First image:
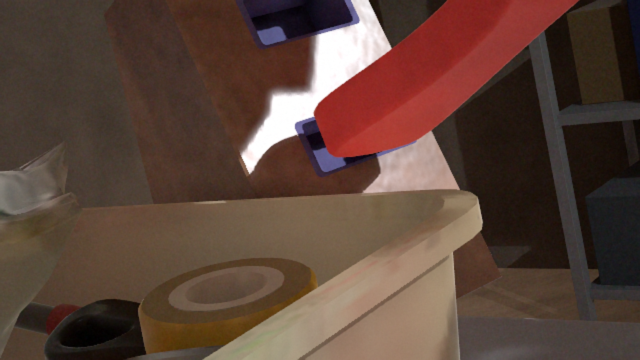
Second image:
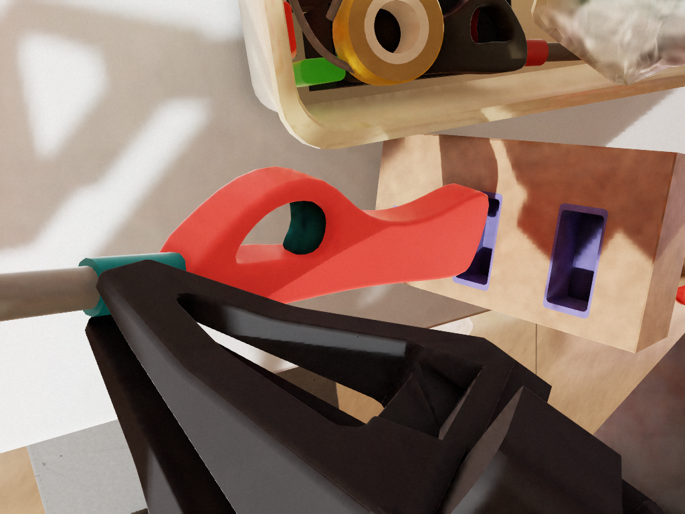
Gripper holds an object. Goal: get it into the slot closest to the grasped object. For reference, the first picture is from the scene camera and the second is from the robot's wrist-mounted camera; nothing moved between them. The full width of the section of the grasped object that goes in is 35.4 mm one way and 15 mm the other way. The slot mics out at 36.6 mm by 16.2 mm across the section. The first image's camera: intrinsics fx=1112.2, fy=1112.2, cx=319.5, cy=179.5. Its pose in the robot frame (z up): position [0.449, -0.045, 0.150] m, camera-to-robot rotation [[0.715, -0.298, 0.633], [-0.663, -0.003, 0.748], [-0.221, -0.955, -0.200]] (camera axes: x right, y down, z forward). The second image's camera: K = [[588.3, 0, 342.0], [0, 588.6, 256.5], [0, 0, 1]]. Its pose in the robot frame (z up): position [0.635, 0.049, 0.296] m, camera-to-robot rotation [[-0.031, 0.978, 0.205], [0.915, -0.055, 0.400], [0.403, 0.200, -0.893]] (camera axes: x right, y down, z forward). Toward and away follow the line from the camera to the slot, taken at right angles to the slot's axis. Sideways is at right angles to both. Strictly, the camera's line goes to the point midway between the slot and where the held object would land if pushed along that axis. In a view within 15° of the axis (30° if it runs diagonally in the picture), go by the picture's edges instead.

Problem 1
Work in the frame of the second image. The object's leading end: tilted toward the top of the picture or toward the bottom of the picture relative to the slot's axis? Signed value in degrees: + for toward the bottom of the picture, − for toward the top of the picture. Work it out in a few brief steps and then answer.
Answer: Leading end at (467, 228)
50 mm back along its center line: (401, 233)
If it were straight, that would be at (392, 232)
The difference has a component of 1.8 px toward the bottom of the picture
At about 2.81 px/mm, that's 1.8 / 2.81 = 0.6 mm
Its back end leans asin(0.6 / 50) = 1° that way, so its leading end points toward the top of the picture
Answer: -1

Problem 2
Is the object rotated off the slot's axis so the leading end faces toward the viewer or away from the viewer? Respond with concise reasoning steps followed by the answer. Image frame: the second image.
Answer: Leading end at (467, 228)
50 mm back along its center line: (401, 233)
If it were straight, that would be at (392, 232)
The difference has a component of 9.6 px toward the viewer
At about 2.19 px/mm, that's 9.6 / 2.19 = 4.4 mm
Its back end leans asin(4.4 / 50) = 5° that way, so its leading end points away from the viewer
Answer: Away

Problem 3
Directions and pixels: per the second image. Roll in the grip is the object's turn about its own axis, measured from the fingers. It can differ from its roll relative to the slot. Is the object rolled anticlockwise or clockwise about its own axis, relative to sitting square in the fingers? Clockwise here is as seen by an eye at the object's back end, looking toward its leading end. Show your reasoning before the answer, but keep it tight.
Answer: Across its leading end, its midline runs from (461, 252) to (474, 204)
Square in the fingers, that would run from (455, 248) to (480, 207)
So it's rolled about 16° anticlockwise
Answer: Anticlockwise

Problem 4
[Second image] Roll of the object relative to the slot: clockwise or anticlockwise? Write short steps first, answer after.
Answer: Across its leading end, its midline runs from (461, 252) to (474, 204)
Matched to the slot, that would run from (464, 253) to (471, 204)
So it's rolled about 8° clockwise
Answer: Clockwise
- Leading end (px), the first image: (358, 133)
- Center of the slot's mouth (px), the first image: (357, 132)
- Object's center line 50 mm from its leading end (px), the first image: (446, 50)
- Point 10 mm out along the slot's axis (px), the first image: (374, 120)
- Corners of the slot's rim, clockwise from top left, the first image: (300, 124), (389, 94), (411, 140), (323, 173)
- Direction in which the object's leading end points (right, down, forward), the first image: [-0.44, 0.40, 0.80]
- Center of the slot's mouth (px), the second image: (476, 239)
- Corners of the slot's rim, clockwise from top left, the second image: (466, 194), (500, 199), (486, 285), (454, 277)
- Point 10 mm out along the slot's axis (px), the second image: (463, 240)
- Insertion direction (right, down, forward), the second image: [0.70, -0.06, 0.71]
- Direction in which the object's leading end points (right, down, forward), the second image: [0.63, -0.07, 0.77]
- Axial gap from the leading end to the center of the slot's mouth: 6.0 mm
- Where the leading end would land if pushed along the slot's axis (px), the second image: (475, 228)
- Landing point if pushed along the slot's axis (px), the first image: (348, 140)

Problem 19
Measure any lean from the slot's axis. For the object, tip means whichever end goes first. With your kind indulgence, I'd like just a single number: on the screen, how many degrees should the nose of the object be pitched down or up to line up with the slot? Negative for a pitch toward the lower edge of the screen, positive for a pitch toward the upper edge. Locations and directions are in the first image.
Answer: +5°

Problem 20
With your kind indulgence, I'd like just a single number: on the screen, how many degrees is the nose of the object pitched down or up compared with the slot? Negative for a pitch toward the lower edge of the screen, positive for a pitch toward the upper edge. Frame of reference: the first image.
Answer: -5°

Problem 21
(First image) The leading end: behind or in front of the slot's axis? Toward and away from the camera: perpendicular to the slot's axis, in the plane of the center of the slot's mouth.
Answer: In front

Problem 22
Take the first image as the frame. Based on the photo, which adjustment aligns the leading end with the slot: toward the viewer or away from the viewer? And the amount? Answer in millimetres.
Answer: Away, 4.9 mm
